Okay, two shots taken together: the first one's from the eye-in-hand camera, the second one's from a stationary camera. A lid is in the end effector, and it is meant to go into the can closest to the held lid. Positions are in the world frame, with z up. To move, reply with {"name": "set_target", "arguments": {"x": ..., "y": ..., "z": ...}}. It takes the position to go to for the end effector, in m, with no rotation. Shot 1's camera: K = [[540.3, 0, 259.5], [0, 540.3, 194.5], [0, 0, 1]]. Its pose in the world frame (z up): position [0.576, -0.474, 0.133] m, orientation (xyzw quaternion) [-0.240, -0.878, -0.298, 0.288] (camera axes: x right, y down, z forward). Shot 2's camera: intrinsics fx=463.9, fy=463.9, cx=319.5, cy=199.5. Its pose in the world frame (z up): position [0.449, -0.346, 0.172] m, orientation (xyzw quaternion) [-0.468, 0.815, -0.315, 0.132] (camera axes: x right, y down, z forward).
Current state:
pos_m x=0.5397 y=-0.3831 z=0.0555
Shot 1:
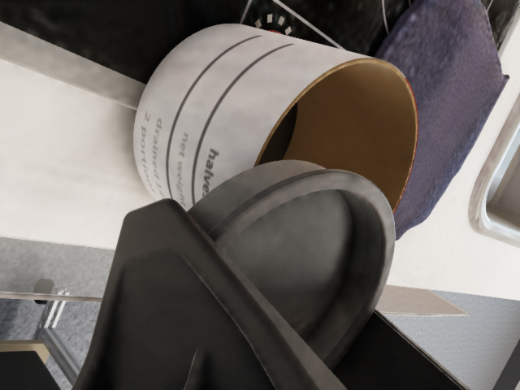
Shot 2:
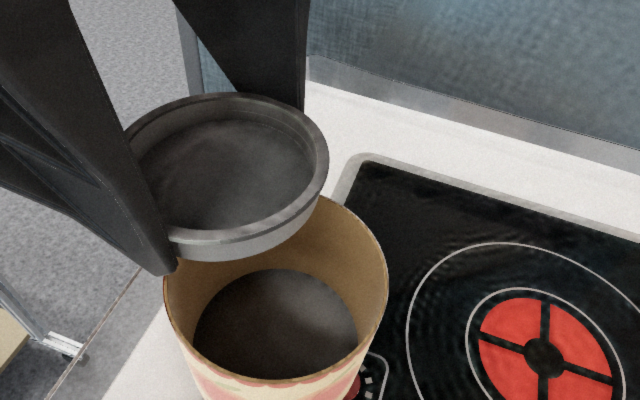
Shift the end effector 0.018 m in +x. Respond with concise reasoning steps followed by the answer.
Now at x=0.5397 y=-0.3831 z=0.0555
Move by x=0.0180 y=0.0000 z=0.0000
x: 0.5397 + 0.0180 = 0.5577
y: -0.3831 + 0.0000 = -0.3831
z: 0.0555 + 0.0000 = 0.0555
So: {"name": "set_target", "arguments": {"x": 0.5577, "y": -0.3831, "z": 0.0555}}

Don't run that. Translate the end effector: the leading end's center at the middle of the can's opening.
{"name": "set_target", "arguments": {"x": 0.5055, "y": -0.3839, "z": 0.0512}}
